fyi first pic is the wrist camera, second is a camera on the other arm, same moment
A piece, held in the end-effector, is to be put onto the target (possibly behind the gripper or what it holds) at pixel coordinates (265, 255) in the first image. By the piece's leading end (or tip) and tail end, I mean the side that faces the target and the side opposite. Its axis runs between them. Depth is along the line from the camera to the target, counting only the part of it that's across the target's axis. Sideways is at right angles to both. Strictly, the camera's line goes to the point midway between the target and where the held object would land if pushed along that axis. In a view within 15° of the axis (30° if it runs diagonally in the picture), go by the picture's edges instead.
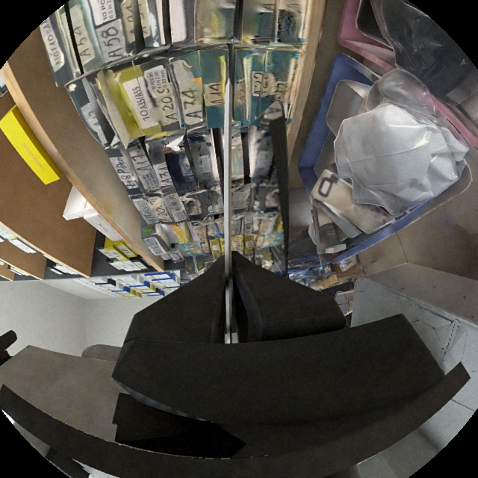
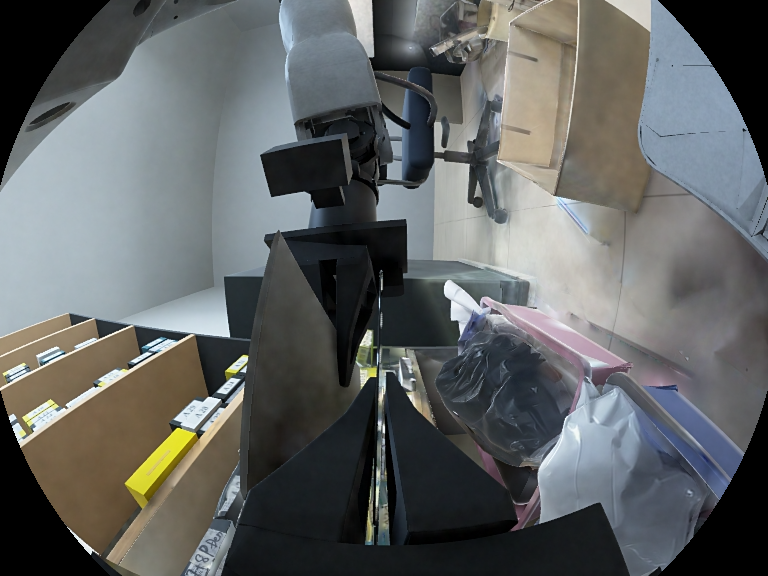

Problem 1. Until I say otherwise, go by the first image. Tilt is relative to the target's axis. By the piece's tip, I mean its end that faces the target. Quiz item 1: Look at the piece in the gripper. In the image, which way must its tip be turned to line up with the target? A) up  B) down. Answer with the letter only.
A
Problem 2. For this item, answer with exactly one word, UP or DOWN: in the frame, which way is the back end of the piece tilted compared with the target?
UP
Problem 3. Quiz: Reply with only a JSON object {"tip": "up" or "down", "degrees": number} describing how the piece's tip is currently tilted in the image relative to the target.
{"tip": "down", "degrees": 6}
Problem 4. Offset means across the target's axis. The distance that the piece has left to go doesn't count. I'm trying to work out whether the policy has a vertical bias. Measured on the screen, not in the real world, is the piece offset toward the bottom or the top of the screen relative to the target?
Bottom
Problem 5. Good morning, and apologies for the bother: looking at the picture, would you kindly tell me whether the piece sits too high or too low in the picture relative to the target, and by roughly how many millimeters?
Too low, by 6.0 mm
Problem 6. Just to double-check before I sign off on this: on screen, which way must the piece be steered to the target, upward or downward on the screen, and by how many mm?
Upward, 6.0 mm
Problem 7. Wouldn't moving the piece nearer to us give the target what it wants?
No
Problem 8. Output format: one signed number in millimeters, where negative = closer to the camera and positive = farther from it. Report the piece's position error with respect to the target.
-7.4
